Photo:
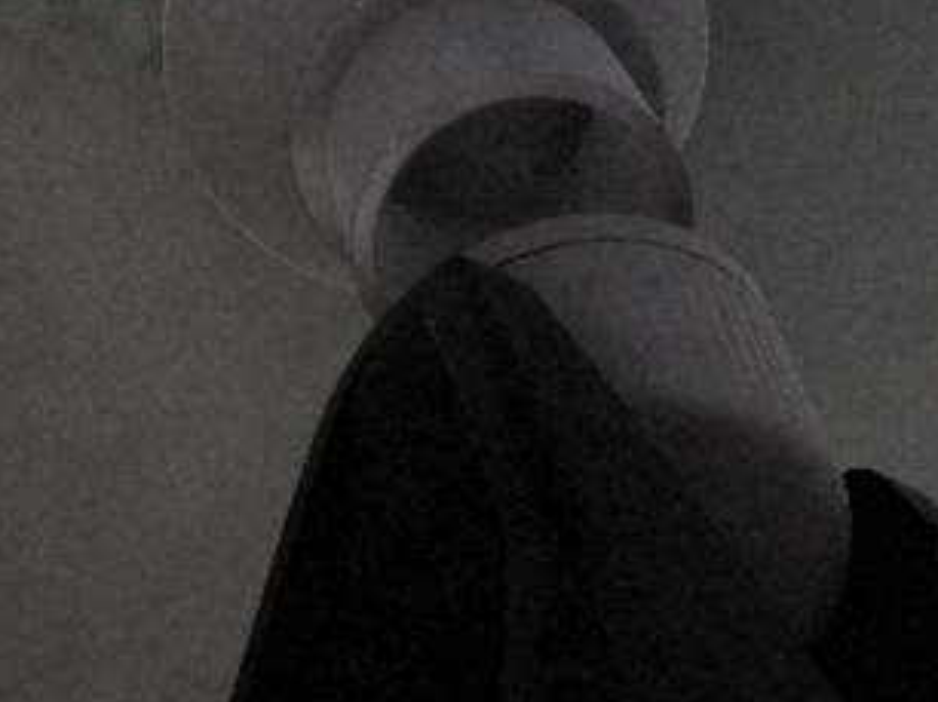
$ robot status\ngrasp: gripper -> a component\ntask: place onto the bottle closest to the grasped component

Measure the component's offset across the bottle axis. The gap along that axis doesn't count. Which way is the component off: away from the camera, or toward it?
away
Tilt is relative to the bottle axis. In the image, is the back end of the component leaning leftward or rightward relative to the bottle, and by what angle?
Leftward, 4°
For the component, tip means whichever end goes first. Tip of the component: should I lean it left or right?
Left.
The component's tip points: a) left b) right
b
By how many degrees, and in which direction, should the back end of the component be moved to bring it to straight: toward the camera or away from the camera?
5°, toward the camera
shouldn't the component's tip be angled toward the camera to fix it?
no
